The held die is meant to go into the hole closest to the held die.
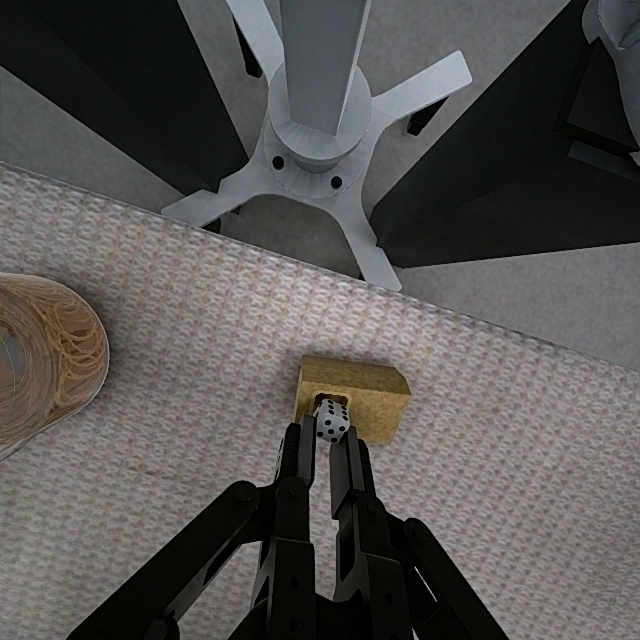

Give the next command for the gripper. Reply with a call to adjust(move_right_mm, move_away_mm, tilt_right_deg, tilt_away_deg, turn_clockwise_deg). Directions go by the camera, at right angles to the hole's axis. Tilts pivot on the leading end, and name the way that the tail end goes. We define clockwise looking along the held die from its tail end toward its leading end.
adjust(0.2, -0.1, -1, 8, -19)
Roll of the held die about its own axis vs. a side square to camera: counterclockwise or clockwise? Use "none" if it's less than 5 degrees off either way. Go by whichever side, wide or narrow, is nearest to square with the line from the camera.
Clockwise
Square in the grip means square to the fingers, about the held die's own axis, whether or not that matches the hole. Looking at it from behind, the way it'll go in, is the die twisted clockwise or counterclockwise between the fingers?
clockwise
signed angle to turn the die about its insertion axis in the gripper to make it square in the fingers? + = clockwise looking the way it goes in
-10.3°
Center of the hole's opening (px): [329, 406]
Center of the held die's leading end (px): [329, 411]
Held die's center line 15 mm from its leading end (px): [331, 431]
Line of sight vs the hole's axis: 45.4 degrees
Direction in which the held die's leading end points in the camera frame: [-0.02, -0.38, 0.93]
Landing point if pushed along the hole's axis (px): [329, 406]
